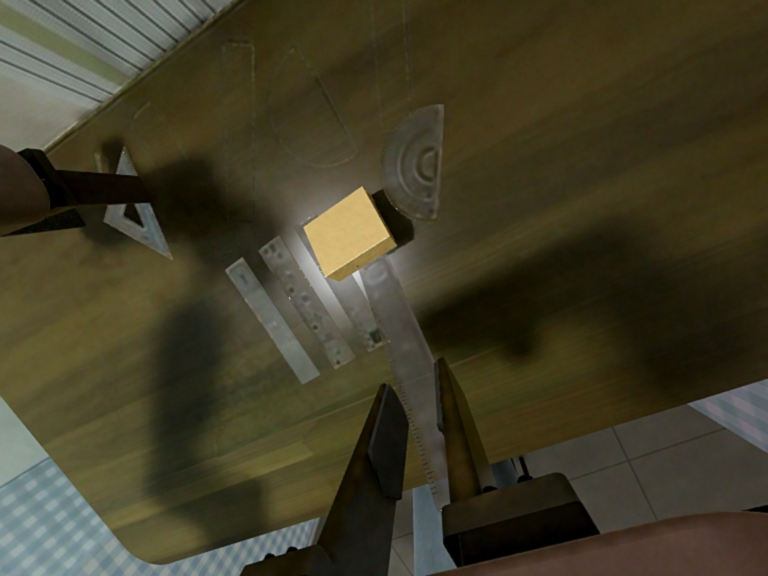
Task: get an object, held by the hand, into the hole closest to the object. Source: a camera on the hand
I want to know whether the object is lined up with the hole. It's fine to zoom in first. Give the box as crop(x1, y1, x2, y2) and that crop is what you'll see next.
crop(300, 250, 450, 400)
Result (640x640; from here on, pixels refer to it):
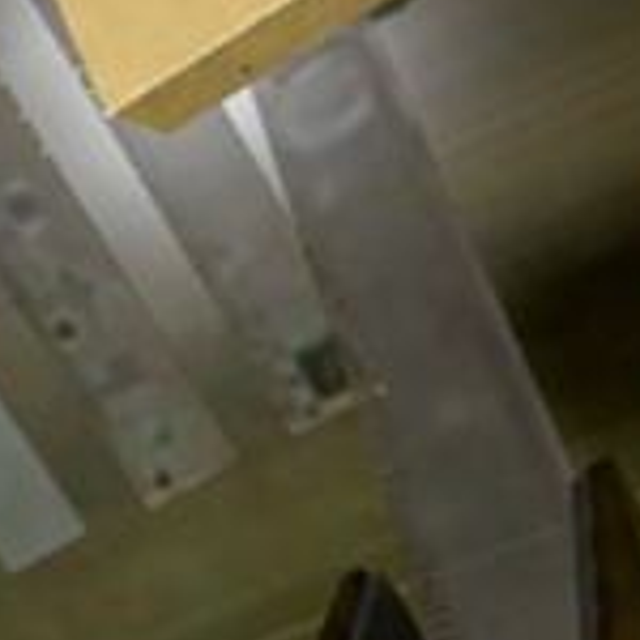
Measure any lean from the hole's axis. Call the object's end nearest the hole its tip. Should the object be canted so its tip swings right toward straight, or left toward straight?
Left
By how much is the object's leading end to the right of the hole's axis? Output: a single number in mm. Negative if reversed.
-1.7
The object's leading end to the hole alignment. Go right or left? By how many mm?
1.7 mm right
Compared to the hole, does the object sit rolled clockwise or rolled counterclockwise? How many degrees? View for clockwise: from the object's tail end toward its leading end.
1° clockwise
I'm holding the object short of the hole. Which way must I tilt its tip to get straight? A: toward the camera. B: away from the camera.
A
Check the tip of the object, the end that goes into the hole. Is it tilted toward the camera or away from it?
Away from it
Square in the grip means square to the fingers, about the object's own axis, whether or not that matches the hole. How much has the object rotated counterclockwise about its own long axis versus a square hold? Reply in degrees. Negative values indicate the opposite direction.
-1
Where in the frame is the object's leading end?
[309, 50]
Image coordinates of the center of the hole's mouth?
[309, 31]
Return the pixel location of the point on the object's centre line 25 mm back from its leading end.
[346, 145]
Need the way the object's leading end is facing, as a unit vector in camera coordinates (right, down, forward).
[-0.29, -0.75, 0.59]
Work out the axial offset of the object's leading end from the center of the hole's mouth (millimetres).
3.4
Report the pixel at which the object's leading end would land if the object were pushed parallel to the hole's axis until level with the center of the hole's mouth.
[302, 36]
